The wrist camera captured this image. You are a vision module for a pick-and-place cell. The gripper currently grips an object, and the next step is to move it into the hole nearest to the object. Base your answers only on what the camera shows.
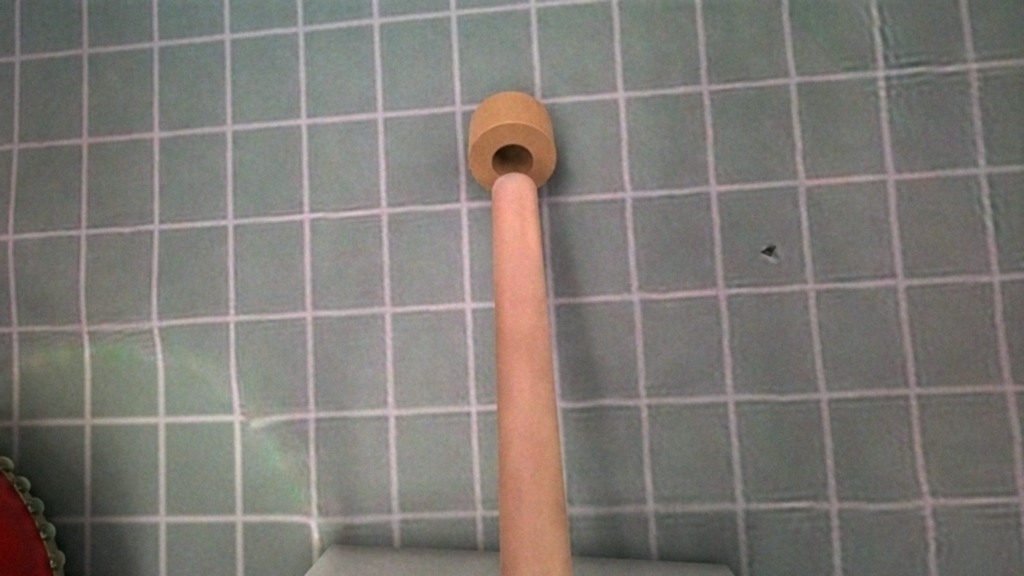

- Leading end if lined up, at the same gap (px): [514, 196]
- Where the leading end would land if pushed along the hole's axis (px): [511, 149]
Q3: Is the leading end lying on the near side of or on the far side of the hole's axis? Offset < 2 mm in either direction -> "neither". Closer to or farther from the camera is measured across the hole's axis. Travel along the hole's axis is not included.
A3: Near side
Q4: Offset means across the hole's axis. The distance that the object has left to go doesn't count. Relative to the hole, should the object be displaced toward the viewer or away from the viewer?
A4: Away from the viewer
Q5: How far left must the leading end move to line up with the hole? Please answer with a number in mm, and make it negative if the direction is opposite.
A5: 0.0
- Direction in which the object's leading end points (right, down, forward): [-0.04, -0.86, 0.50]
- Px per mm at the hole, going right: 2.6
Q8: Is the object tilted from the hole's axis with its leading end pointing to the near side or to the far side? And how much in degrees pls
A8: 6 deg to the near side
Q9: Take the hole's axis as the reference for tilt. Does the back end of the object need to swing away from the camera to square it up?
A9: No
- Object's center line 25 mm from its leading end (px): [517, 241]
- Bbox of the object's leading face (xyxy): [494, 169, 532, 197]
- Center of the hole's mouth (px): [512, 162]
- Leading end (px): [513, 183]
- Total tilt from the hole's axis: 6 deg
